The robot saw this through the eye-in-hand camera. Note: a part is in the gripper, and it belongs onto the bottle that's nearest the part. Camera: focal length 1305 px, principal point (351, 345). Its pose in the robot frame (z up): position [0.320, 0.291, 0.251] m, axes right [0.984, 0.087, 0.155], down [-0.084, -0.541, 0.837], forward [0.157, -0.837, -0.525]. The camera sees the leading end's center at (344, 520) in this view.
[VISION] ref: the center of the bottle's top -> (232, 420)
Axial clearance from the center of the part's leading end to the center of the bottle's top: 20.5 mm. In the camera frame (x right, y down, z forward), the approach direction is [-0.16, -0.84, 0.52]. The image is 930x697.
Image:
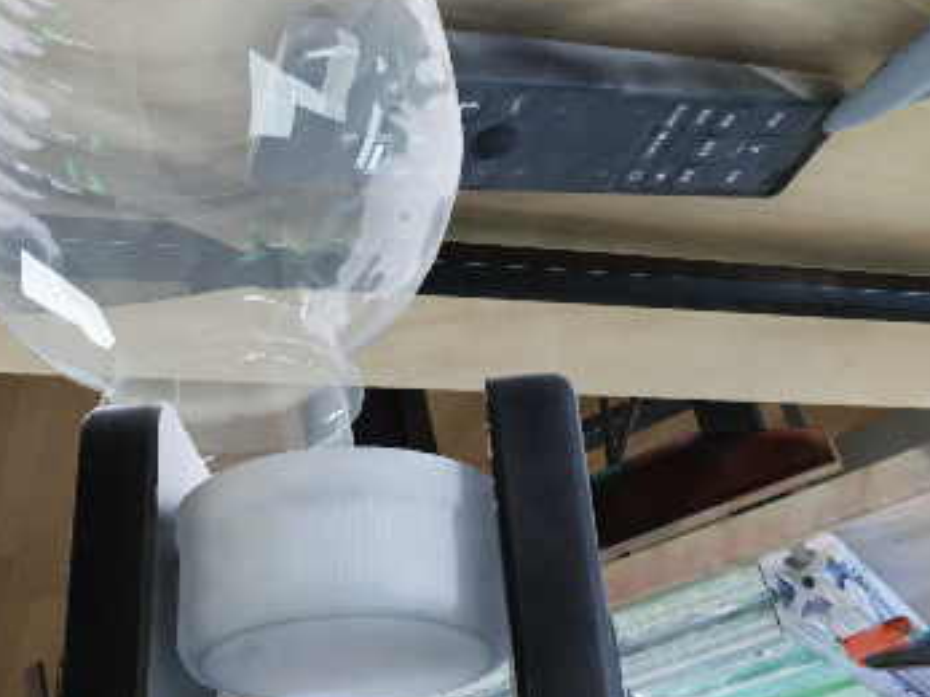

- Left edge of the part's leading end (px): (174, 527)
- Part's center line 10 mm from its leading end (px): (348, 637)
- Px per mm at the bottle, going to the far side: 4.8
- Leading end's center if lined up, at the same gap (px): (256, 610)
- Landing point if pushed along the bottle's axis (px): (310, 317)
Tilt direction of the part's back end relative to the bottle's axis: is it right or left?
Left
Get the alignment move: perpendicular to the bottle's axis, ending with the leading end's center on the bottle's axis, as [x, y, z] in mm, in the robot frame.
[-7.0, -17.9, 0.0]
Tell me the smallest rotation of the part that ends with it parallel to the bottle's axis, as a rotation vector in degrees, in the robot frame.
[-2, 7, 0]
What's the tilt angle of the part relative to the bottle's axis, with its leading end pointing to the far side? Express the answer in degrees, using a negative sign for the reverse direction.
-1.2
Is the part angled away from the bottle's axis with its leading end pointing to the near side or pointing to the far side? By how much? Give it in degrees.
1.2 degrees to the near side
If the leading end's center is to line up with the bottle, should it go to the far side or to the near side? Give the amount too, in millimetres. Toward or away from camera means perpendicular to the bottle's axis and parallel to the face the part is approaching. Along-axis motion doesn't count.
17.0 mm to the far side
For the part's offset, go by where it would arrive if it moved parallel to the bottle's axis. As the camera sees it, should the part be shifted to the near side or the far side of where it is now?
the far side
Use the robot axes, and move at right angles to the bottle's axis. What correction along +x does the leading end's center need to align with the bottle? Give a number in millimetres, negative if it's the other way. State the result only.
-7.0
